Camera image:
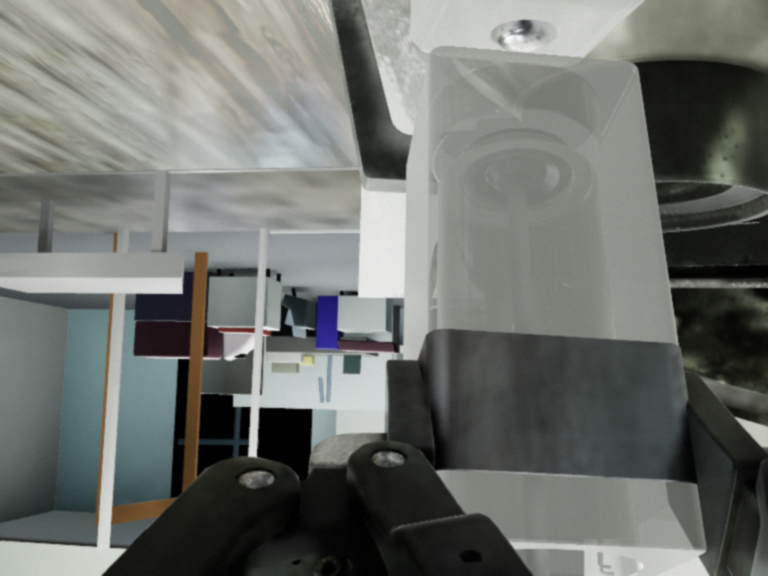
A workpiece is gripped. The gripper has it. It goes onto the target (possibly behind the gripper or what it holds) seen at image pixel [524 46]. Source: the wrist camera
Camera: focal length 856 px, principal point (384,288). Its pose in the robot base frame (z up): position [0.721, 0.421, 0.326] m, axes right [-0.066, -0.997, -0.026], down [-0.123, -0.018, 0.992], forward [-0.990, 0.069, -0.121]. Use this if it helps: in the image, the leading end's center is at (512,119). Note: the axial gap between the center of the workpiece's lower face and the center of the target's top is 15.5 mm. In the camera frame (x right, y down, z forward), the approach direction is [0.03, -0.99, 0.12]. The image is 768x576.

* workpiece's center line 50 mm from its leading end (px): (523,304)
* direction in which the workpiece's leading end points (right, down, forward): [0.03, -0.88, 0.47]
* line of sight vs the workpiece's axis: 51 degrees
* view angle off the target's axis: 67 degrees
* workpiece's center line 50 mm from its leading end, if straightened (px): (511,326)
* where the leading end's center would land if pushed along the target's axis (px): (513,58)
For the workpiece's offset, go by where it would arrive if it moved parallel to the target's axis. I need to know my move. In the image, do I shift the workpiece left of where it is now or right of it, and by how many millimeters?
Right of it, 3 mm
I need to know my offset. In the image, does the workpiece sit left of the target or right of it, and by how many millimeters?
Left of it, 3 mm
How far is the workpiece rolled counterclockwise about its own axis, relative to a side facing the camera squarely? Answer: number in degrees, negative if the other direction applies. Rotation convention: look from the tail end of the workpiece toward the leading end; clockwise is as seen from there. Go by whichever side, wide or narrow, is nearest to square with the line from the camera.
-15
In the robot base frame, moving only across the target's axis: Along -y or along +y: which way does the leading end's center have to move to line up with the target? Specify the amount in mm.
-y, 2 mm
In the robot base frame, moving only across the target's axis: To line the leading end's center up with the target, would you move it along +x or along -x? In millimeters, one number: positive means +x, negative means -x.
+7
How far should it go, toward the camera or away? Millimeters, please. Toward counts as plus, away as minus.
+7 mm
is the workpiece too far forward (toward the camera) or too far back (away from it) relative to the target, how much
too far back, 7 mm
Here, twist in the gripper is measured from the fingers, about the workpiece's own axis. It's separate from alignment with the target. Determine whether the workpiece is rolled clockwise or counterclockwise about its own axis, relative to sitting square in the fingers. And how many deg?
clockwise, 4 degrees
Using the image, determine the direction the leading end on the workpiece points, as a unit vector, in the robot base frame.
[-0.35, 0.02, -0.94]
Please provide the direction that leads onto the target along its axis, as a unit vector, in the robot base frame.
[0.00, 0.00, -1.00]
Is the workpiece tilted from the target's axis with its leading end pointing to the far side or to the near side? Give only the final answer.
far side
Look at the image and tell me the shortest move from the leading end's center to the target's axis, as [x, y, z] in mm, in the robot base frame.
[7.0, -2.0, 0.0]
